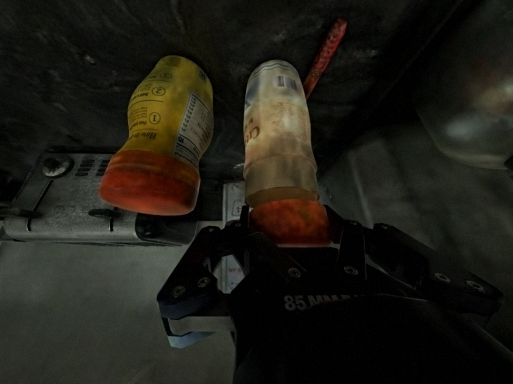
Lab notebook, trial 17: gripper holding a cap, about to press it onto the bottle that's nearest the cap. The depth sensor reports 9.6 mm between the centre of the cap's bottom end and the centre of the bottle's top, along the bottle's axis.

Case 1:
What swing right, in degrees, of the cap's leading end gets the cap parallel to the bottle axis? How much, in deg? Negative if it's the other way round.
2
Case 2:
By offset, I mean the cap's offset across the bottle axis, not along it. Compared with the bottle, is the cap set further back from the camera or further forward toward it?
Further back
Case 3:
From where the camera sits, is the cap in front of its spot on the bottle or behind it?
behind
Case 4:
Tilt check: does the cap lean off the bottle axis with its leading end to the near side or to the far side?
Far side
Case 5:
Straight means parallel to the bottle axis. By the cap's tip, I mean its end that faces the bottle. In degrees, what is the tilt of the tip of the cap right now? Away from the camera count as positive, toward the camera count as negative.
+5°
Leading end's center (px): (285, 215)
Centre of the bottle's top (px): (280, 201)
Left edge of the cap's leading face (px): (249, 217)
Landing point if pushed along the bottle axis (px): (284, 206)
